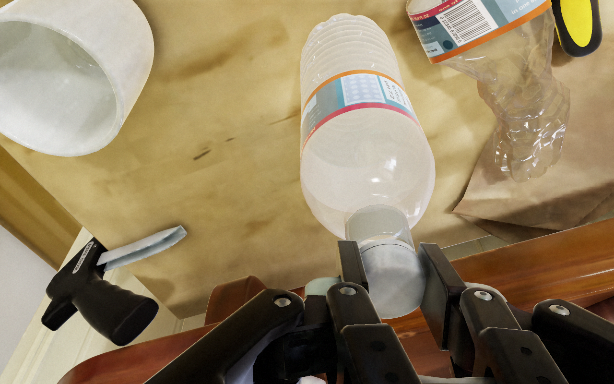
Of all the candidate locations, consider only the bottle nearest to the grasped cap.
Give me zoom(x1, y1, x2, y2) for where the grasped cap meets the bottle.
zoom(310, 200, 440, 330)
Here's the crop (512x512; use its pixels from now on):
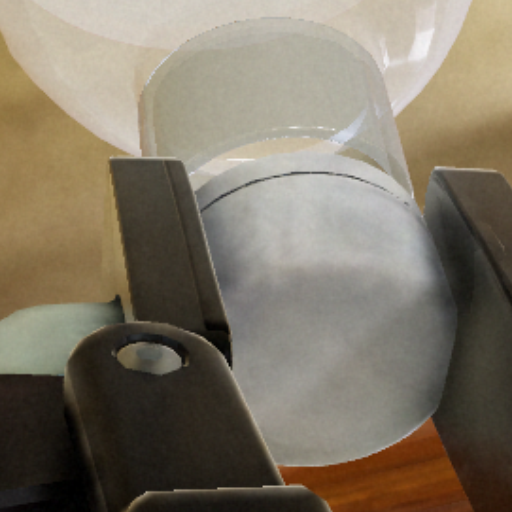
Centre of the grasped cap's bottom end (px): [291, 260]
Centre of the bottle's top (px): [282, 221]
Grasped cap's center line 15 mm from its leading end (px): [319, 365]
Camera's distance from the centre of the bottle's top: 17.7 cm
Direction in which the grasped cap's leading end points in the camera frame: [-0.01, -0.48, 0.88]
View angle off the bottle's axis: 49 degrees
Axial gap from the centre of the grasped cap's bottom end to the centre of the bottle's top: 4.3 mm
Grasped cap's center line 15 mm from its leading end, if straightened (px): [314, 387]
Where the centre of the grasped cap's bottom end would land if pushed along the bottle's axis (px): [285, 227]
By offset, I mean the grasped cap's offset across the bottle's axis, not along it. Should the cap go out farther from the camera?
No
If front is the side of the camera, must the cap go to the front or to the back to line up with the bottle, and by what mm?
To the front, 1.0 mm.
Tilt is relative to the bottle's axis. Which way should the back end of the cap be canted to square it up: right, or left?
It should be canted left.
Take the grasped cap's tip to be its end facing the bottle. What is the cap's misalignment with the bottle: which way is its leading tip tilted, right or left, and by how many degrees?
Left, 3 degrees
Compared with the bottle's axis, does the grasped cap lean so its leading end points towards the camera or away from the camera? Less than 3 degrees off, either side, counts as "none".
Away
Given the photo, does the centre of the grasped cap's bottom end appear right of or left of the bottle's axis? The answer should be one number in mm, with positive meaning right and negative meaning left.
0.2
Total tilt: 11 degrees
